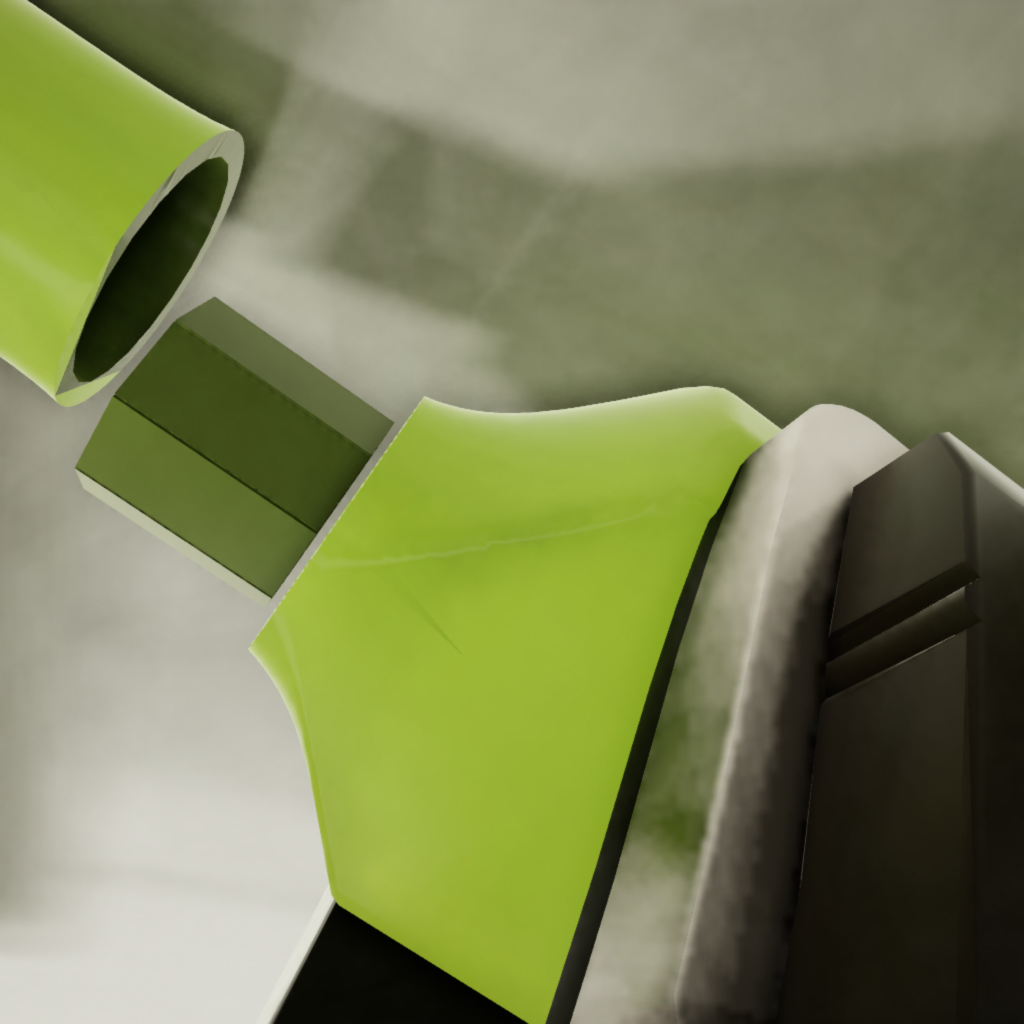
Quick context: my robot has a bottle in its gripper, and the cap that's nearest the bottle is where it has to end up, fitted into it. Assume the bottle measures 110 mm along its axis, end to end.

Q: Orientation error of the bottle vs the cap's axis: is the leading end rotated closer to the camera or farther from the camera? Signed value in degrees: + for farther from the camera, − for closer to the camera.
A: 1
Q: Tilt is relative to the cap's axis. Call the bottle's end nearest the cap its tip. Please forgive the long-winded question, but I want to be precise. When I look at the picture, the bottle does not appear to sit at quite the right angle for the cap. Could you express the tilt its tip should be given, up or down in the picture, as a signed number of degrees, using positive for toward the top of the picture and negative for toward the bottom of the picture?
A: -2°
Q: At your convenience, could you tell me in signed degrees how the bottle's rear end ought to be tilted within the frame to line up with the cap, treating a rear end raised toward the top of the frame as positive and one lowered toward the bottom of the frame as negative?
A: +2°
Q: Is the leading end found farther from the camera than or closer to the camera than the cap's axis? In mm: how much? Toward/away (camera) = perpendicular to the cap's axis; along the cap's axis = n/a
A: 1.7 mm farther
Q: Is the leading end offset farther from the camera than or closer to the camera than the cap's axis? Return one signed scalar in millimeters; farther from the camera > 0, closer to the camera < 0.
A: 1.7
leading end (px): [148, 392]
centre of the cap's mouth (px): [153, 271]
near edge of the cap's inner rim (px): [126, 245]
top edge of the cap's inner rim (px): [227, 162]
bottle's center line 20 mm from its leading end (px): [410, 571]
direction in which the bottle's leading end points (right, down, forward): [-0.81, -0.57, -0.14]
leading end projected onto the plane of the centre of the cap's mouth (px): [100, 362]
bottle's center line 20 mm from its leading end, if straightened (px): [415, 562]
